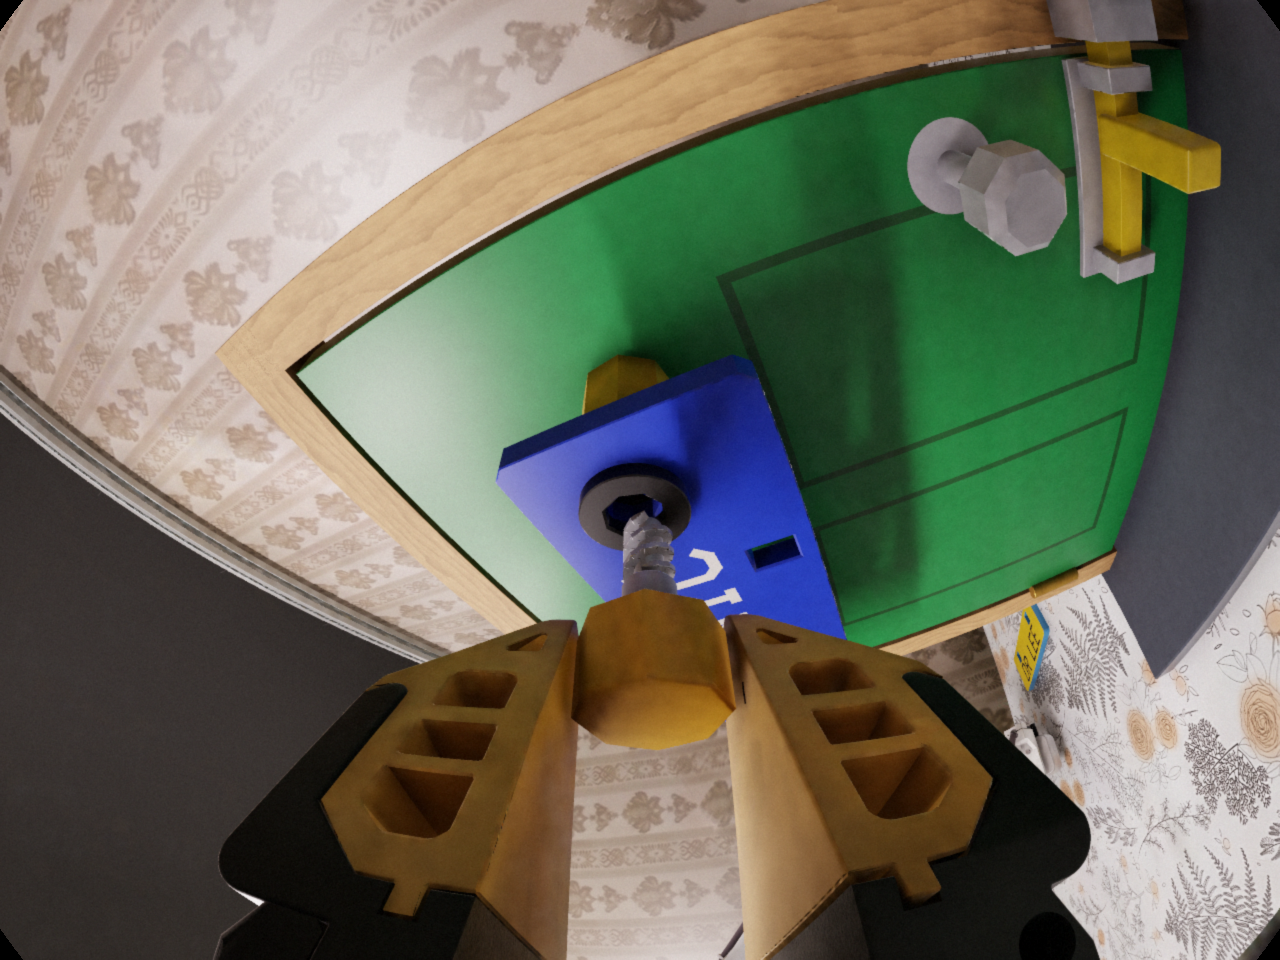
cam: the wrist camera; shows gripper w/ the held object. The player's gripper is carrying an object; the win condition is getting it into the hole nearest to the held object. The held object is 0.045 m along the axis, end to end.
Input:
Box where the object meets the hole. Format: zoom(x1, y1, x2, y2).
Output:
zoom(520, 470, 790, 740)
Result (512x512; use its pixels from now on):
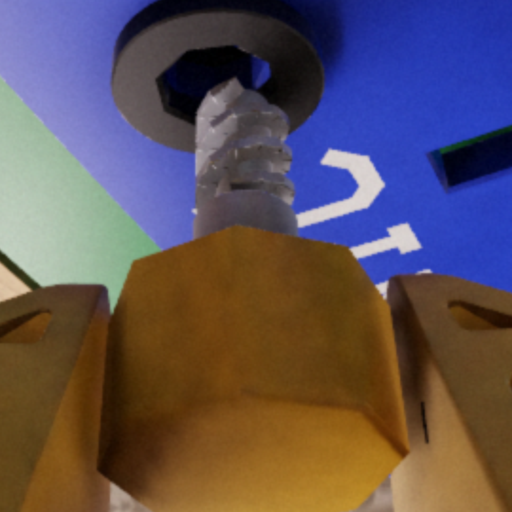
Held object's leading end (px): [241, 107]
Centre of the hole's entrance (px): [217, 88]
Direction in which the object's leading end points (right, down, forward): [-0.01, -0.60, 0.80]
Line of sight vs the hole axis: 47.3 degrees
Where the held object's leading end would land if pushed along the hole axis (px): [241, 97]
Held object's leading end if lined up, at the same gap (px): [218, 99]

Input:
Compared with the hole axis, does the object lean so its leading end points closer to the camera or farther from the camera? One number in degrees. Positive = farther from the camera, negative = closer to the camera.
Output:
6.3

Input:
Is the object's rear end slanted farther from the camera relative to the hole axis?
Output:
No

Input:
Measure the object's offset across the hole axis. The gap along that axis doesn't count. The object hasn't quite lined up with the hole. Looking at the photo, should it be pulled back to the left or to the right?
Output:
It should be pulled back to the left.

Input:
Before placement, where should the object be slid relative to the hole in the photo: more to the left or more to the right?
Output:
It should be slid more to the left.

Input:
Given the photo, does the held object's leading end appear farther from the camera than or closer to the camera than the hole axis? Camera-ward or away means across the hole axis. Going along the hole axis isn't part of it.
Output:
Farther

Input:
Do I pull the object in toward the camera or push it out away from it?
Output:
Pull it in toward the camera, 2 mm.

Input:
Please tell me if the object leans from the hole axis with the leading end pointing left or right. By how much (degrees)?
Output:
Right, 0.9 degrees
